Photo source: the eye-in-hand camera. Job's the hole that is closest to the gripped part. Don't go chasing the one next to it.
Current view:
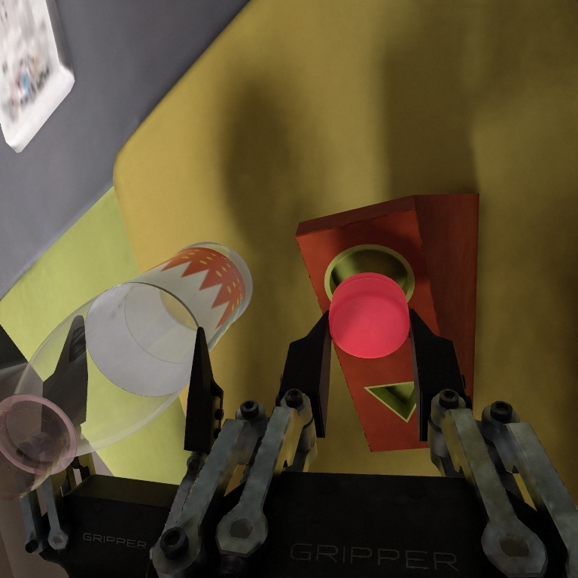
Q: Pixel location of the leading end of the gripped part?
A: (368,305)
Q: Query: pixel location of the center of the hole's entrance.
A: (368,284)
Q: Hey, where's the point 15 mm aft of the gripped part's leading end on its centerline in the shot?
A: (368,324)
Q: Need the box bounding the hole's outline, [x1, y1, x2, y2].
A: [329, 249, 409, 315]
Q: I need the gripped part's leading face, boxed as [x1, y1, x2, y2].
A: [331, 272, 406, 335]
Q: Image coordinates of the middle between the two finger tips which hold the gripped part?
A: (368,312)
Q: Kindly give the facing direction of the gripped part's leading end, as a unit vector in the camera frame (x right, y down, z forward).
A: [0.16, -0.48, 0.86]
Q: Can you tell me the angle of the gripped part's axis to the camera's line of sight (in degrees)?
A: 31°
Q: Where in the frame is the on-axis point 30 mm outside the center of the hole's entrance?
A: (367,324)
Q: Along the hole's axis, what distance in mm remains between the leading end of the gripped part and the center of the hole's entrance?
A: 13.6 mm
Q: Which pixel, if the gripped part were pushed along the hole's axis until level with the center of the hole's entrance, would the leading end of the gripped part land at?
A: (368,288)
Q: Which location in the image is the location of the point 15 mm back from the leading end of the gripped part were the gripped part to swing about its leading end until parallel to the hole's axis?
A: (368,326)
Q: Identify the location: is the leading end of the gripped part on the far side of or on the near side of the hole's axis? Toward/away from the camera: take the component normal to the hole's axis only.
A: Far side
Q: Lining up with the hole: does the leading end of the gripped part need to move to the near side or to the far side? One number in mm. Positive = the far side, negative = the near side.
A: -2.2
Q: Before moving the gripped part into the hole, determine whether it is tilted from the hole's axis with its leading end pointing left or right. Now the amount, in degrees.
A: 0°
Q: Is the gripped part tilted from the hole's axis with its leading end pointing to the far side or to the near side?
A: Far side
